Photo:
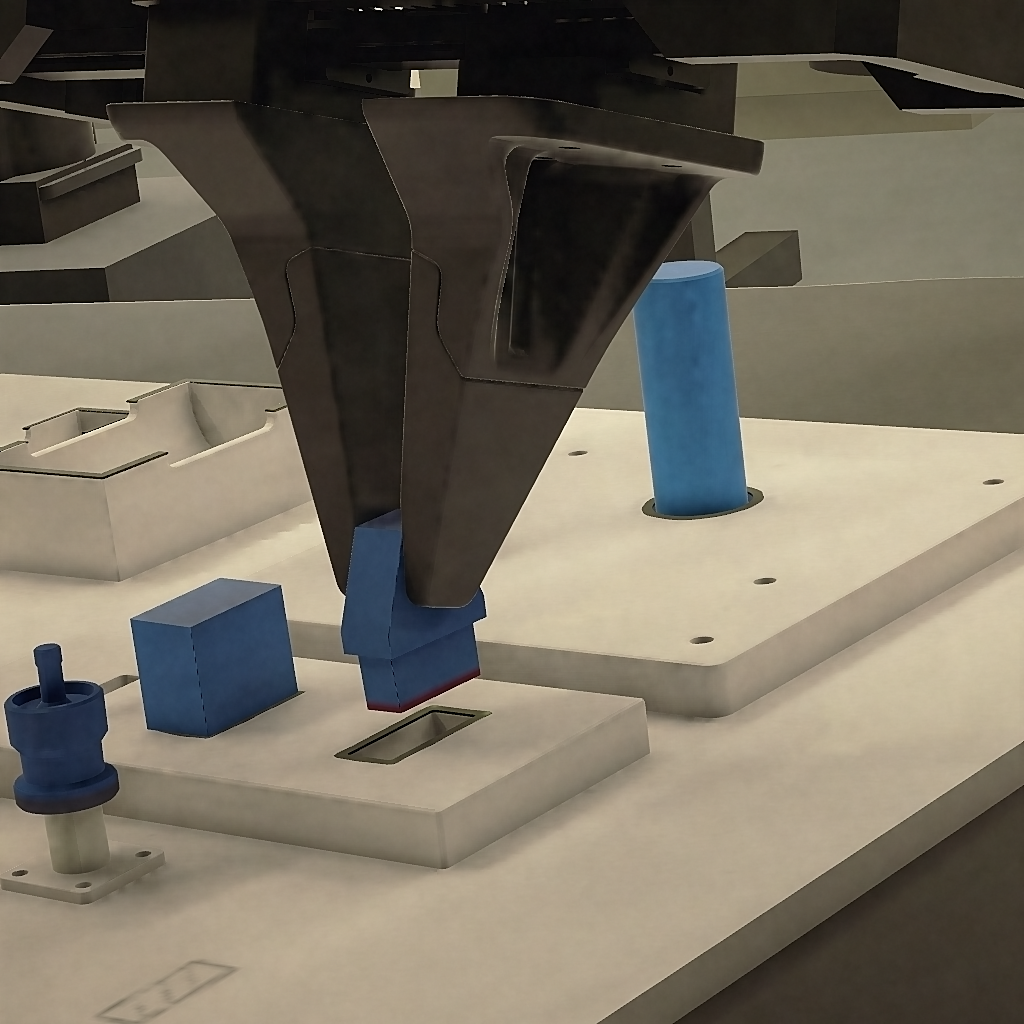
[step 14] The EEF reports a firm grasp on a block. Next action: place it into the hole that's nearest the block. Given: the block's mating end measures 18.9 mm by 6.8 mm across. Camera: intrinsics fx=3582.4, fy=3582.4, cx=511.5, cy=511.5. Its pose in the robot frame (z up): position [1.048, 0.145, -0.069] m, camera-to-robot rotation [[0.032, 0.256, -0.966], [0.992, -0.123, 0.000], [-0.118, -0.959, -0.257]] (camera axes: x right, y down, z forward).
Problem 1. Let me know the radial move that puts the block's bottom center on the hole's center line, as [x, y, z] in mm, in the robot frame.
[0.3, -2.5, 0.0]
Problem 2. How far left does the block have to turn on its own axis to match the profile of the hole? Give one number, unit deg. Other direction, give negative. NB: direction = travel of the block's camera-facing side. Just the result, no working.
-1
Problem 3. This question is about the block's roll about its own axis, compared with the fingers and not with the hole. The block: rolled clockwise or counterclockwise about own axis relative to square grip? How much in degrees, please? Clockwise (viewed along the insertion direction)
0°
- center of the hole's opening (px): [411, 734]
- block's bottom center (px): [424, 692]
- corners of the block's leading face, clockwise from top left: [365, 710], [446, 671], [481, 675], [400, 714]
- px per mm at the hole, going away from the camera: 2.1
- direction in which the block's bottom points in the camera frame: [0.13, 0.96, 0.24]
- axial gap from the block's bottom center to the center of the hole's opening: 6.1 mm
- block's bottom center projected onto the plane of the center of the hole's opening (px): [429, 731]
